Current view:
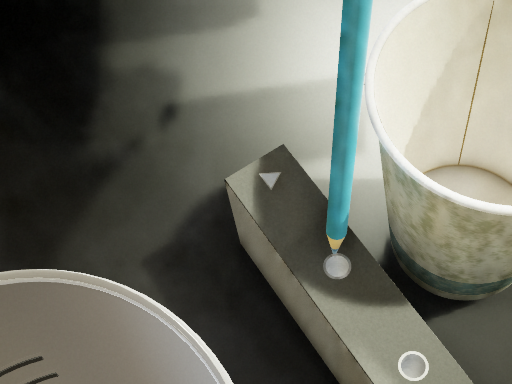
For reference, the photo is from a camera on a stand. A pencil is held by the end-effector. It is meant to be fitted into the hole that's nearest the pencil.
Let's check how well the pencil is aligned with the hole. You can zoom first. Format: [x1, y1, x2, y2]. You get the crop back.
[280, 180, 380, 280]
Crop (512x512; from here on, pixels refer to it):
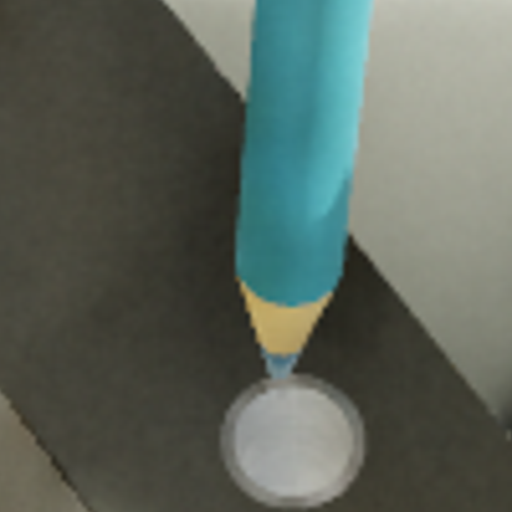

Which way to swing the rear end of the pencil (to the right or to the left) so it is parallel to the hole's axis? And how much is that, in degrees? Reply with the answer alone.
left, 2.7°

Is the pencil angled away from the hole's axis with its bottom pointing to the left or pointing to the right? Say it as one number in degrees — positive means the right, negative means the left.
-2.7

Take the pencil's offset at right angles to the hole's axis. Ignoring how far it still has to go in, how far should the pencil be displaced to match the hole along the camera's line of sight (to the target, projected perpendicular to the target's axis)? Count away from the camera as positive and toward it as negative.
-4 mm

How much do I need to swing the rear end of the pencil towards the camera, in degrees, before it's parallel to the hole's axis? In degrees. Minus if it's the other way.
7.8

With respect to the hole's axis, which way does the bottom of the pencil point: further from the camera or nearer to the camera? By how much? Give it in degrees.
nearer, 7.8°

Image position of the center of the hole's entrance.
(292, 440)

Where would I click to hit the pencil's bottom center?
(278, 374)

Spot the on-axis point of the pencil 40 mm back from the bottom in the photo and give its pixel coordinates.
(309, 38)

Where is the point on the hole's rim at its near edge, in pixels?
(292, 495)

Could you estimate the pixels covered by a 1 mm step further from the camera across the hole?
13.5

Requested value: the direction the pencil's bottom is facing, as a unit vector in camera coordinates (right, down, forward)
[0.03, 0.58, 0.82]

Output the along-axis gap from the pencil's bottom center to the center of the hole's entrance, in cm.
0.2 cm

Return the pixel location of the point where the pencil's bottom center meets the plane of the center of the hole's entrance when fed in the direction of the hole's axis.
(278, 388)
